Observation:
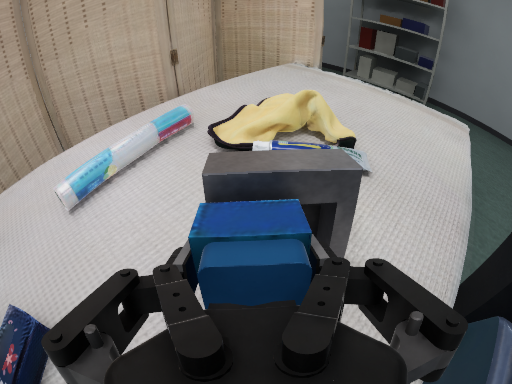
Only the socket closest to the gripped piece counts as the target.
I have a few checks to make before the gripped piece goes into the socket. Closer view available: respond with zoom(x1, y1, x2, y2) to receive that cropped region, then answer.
zoom(70, 74, 380, 384)
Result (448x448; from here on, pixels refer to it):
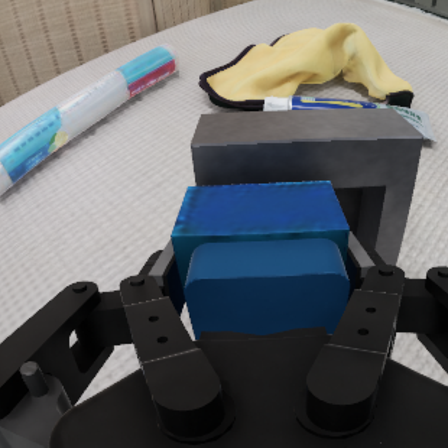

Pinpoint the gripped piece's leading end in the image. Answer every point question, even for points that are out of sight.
[261, 242]

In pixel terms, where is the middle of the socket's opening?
[319, 242]

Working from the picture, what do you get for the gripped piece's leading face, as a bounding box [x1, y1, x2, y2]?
[187, 180, 329, 291]

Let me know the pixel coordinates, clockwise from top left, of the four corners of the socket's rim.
[255, 192], [386, 185], [368, 280], [260, 289]

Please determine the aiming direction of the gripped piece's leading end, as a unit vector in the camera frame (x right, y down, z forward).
[-0.04, -0.42, 0.91]

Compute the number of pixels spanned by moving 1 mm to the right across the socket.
1.9

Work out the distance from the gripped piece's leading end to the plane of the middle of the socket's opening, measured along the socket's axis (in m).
0.011

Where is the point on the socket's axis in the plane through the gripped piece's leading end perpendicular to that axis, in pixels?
[323, 256]

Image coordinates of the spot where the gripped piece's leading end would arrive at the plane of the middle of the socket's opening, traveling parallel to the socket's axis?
[260, 228]

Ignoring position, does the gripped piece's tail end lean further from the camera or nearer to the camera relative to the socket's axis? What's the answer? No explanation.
Nearer

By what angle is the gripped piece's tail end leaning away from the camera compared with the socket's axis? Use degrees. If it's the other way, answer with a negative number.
-3

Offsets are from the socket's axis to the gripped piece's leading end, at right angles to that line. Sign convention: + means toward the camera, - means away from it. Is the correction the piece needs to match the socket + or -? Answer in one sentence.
The correction is -.

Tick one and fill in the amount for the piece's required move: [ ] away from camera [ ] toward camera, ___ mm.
Away from camera, 16 mm

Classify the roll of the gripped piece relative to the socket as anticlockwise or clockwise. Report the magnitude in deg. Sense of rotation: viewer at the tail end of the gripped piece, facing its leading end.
0°

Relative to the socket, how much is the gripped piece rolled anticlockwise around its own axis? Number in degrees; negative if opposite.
0
